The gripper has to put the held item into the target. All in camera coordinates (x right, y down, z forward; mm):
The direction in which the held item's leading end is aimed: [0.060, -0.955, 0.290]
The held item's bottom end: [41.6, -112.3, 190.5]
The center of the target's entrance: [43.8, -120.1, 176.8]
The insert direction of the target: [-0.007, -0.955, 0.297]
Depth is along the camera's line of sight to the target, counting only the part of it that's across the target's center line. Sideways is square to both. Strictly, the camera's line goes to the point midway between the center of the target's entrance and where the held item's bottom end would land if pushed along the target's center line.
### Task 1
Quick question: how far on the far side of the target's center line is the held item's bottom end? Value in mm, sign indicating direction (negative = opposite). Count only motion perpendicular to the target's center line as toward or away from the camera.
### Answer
14.1
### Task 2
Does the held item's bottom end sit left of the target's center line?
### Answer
Yes
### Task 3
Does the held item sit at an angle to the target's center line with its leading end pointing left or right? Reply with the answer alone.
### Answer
Right
